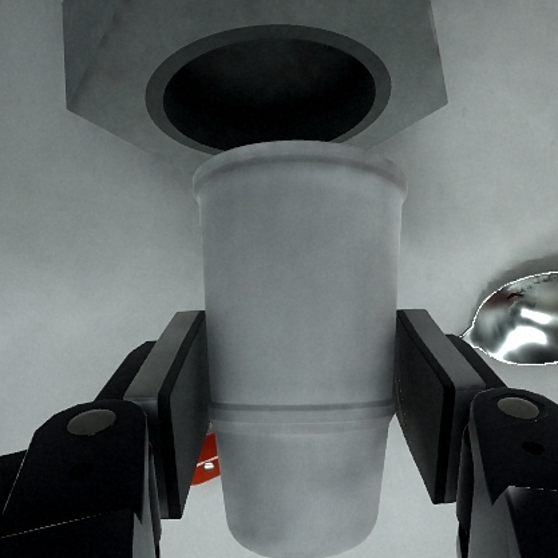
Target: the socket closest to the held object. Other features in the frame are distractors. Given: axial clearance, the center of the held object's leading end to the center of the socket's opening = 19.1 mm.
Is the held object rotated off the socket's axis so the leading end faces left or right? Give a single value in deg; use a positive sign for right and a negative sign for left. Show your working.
Leading end at (301, 187)
50 mm back along its center line: (302, 424)
If it were straight, that would be at (329, 422)
The difference has a component of 26.7 px left
At about 4.96 px/mm, that's 26.7 / 4.96 = 5.4 mm
Its tail end leans asin(5.4 / 50) = 6° that way, so its leading end points right
Answer: 6
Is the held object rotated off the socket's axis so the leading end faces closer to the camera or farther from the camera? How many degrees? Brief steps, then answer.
If it were straight, the held object would be seen about 69° from end-on
It's seen about 69° from end-on
Its tail end leans 69 - 69 = 0°
Answer: 0°
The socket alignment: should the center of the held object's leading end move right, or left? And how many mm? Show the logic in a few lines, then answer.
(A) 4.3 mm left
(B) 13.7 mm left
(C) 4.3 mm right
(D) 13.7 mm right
Leading end at (301, 187), socket at (272, 108)
Gap along the axis ≈ 19.1 mm
Pushed straight in, it lands at (291, 107)
Its miss has a component of 19.4 px right
Scale that way ≈ 4.47 px/mm
Offset = 19.4 / 4.47 = 4.3 mm
Answer: A
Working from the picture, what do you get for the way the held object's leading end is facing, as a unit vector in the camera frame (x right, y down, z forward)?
[-0.01, -0.99, 0.16]
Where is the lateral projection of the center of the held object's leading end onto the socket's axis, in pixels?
(281, 189)
